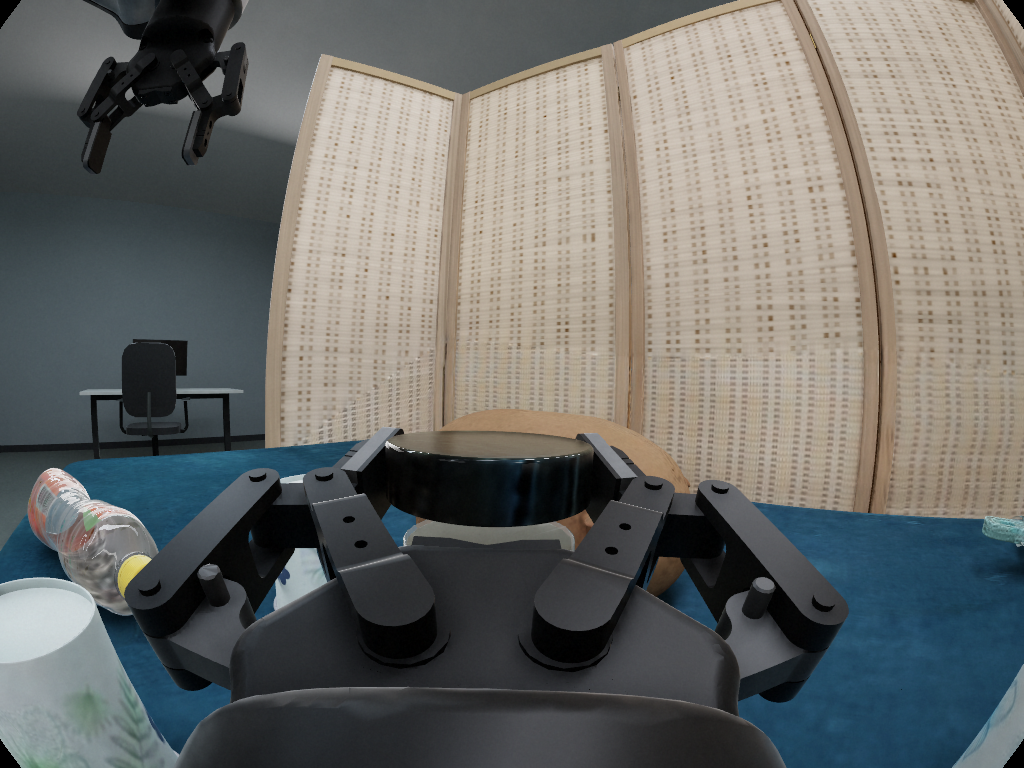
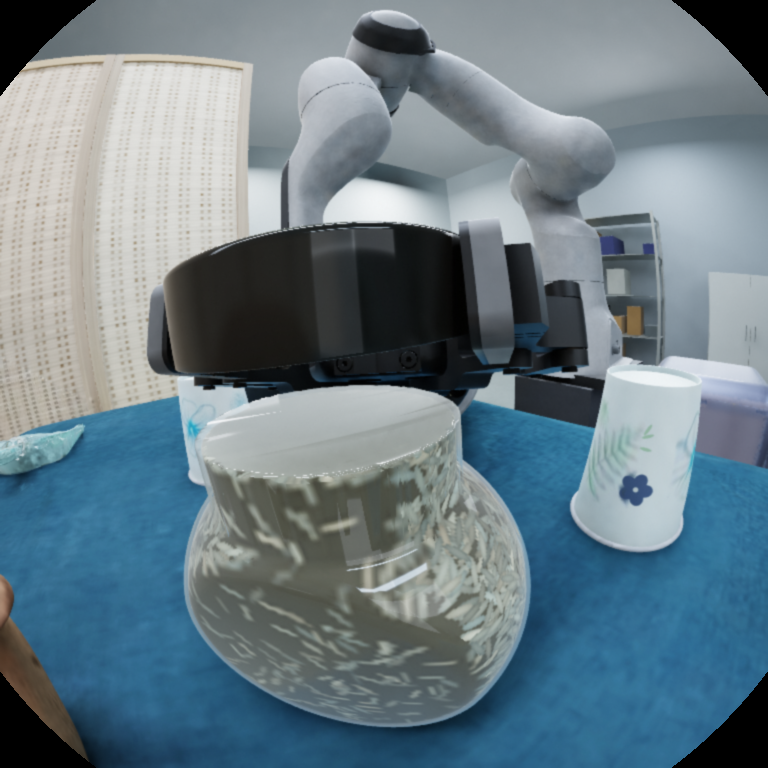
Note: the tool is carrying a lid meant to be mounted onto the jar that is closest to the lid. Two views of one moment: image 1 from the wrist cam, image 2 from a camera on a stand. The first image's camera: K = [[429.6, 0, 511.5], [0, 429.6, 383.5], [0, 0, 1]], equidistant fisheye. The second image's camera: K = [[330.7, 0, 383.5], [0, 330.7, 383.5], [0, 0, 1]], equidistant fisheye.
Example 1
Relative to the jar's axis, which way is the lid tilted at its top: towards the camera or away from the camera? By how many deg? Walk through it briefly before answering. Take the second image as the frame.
If it were straight, the lid would be seen about 86° from end-on
It's seen about 85° from end-on
Its top leans 86 - 85 = 1° towards the camera, so its bottom points away from the camera
Answer: Towards, 1 deg
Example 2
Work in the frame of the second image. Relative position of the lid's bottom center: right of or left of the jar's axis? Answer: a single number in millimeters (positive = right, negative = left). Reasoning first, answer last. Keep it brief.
Bottom at [324, 339], jar at [324, 413]
Gap along the axis ≈ 15.6 mm
Pushed straight on, it lands at [332, 407]
Its miss has a component of 8.1 px right
Scale that way ≈ 4.47 px/mm
Offset = 8.1 / 4.47 = 1.8 mm
Answer: 1.8
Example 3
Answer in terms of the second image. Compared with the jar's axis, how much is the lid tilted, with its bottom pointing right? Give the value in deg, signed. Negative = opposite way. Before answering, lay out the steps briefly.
Bottom at [324, 339]
10 mm back along its center line: [319, 294]
If it were straight, that would be at [320, 294]
The difference has a component of 1.2 px left
At about 4.6 px/mm, that's 1.2 / 4.6 = 0.3 mm
Its top leans asin(0.3 / 10) = 2° that way, so its bottom points right
Answer: 2
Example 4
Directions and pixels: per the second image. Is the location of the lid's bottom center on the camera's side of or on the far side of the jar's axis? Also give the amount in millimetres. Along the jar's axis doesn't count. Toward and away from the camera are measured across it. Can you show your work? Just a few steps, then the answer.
The second image: bottom at [324, 339], jar at [324, 413]
The first image: bottom at [488, 494], jar at [488, 535]
Let g be the gap along the axis, d the offset away from the second image's camera, and s the offset to the right in the second image
s ≈ 1.8 mm
In the second image it looks 16.0 mm out along the axis: 0.96 g + 0.29 d = 16.0
In the first image it looks 13.0 mm out along the axis: 0.93 g - 0.33 d - 0.14 s = 13.0
Solving: g = 15.6 mm, d = 3.7 mm
Answer: Far side, 3.7 mm
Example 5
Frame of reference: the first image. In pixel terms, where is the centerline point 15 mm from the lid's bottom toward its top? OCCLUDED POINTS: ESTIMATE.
[489, 448]
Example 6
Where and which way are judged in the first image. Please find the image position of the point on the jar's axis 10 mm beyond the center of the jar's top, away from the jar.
[488, 507]
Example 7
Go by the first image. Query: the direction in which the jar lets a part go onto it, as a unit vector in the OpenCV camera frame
[-0.01, 1.00, 0.01]
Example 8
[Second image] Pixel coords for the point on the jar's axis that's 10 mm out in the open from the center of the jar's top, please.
[319, 368]
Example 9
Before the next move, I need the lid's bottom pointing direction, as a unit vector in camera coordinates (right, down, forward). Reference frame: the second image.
[0.10, 0.97, 0.23]
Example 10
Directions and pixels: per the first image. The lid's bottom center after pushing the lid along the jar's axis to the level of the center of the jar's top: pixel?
[488, 540]
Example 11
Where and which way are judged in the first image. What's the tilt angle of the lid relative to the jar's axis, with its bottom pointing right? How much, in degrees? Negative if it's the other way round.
-1
